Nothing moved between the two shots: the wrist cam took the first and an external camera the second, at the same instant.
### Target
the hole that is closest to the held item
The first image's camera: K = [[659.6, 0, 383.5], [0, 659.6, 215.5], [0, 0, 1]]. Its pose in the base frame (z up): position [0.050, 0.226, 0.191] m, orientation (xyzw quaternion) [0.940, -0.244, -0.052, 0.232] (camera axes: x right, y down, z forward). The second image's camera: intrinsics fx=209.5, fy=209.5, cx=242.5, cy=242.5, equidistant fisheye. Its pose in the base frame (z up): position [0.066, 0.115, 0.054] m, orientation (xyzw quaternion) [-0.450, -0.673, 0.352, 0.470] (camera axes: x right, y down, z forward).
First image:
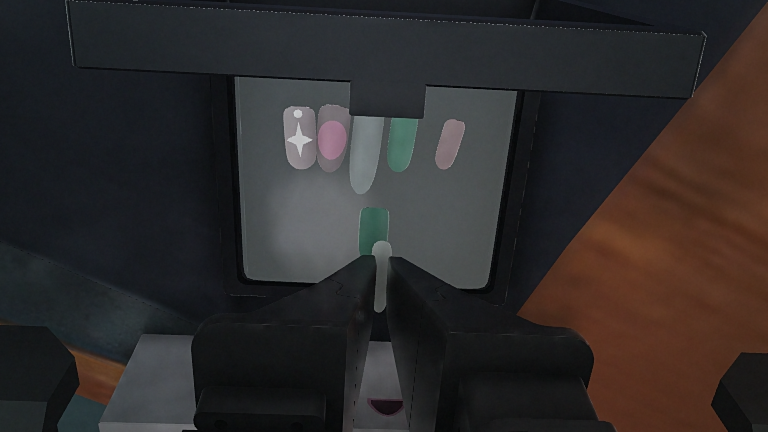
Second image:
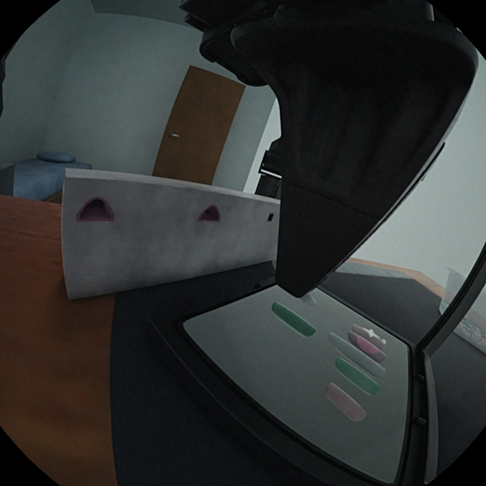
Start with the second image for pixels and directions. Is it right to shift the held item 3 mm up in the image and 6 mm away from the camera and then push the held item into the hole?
No. That move goes the wrong way. Tilt the held item's rear end 15° up in the image and 5° toward the camera, pivoting on its leading end. Move the held item 3 mm up in the image and 6 mm toward the camera. Then guide it straight in.
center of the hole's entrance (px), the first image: (387, 407)
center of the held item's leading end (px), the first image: (378, 311)
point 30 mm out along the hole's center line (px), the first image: (393, 331)
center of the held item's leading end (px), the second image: (273, 259)
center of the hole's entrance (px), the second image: (211, 213)
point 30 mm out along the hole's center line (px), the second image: (264, 243)
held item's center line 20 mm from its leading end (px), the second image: (310, 299)
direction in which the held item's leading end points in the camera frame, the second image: [-0.60, -0.67, 0.45]
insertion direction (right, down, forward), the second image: [-0.71, -0.44, 0.55]
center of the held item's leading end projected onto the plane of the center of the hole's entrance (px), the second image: (215, 223)
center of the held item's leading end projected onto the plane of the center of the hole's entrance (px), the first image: (373, 396)

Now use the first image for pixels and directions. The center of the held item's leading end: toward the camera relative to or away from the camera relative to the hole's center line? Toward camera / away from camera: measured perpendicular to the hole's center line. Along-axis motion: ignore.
away
